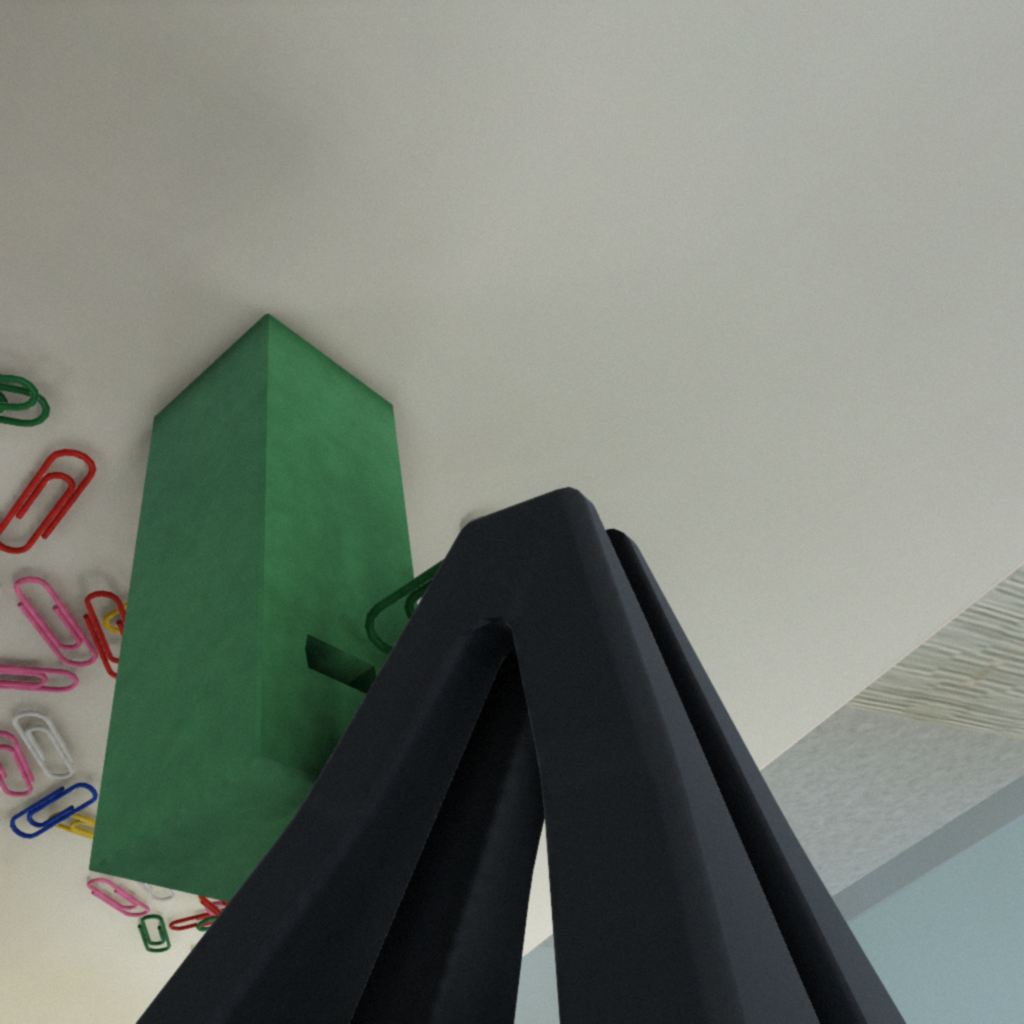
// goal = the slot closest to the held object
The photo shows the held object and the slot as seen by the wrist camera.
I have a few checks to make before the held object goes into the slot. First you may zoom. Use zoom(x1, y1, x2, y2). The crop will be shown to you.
zoom(260, 560, 440, 740)
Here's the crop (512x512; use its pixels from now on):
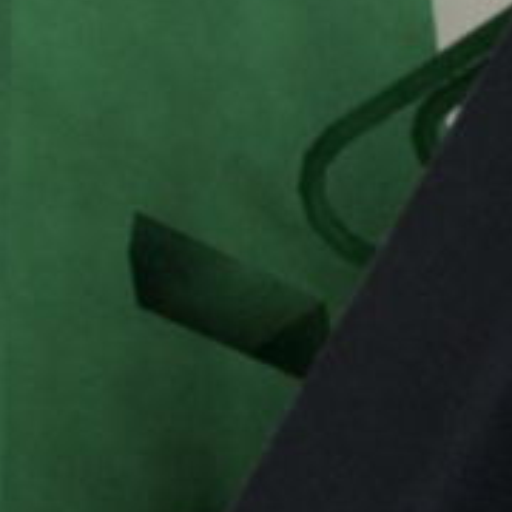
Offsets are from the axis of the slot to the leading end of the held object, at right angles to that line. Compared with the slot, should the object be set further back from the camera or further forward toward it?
Further forward
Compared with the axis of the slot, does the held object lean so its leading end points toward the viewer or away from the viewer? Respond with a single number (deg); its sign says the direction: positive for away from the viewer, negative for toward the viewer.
-2.3
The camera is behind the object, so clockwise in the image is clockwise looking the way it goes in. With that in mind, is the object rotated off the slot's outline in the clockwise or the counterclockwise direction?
It's rotated off in the clockwise direction.
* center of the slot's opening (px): [235, 303]
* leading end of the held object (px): [321, 237]
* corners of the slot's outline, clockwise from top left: [127, 206], [332, 304], [340, 397], [128, 302]
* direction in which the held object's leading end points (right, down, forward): [-0.78, 0.52, 0.34]
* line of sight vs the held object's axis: 58.7 deg
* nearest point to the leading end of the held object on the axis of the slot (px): [280, 273]
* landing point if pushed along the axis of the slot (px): [278, 267]
